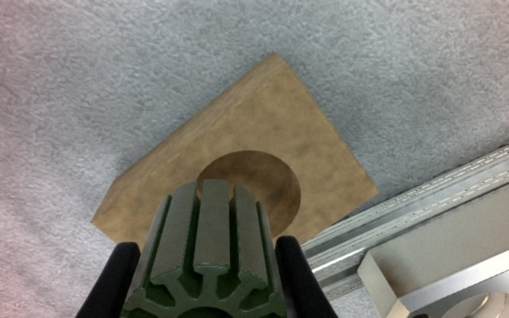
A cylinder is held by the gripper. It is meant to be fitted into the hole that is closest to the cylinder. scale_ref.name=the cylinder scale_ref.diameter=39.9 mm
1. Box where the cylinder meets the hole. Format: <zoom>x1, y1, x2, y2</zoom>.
<zoom>60, 18, 360, 318</zoom>
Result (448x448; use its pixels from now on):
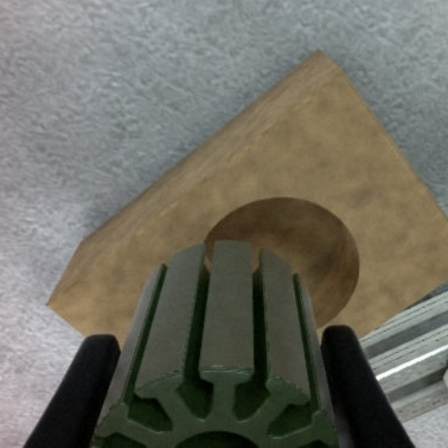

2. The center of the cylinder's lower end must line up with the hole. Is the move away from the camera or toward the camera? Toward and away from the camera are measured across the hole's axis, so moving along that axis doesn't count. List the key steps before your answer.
Leading end at (226, 316), hole at (278, 273)
Gap along the axis ≈ 20.6 mm
Pushed straight in, it lands at (226, 271)
Its miss has a component of 6.5 px toward the camera
Scale that way ≈ 3.21 px/mm
Offset = 6.5 / 3.21 = 2.0 mm
So: away

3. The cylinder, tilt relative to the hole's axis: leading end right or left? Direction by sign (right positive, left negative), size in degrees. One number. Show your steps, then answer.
Leading end at (226, 316)
30 mm back along its center line: (220, 412)
If it were straight, that would be at (225, 414)
The difference has a component of 4.6 px left
At about 5.58 px/mm, that's 4.6 / 5.58 = 0.8 mm
Its tail end leans asin(0.8 / 30) = 2° that way, so its leading end points right
So: 2

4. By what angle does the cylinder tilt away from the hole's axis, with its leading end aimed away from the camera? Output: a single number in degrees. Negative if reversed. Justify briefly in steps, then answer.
If it were straight, the cylinder would be seen about 35° from end-on
It's seen about 34° from end-on
Its tail end leans 35 - 34 = 1° toward the camera, so its leading end points away from the camera
So: 1

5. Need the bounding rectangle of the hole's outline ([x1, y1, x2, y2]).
[195, 197, 359, 340]

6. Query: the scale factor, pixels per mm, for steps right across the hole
3.7

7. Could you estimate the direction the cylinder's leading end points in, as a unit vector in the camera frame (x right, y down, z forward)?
[-0.07, -0.39, 0.92]

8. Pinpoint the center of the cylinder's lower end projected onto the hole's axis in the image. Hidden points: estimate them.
(286, 318)
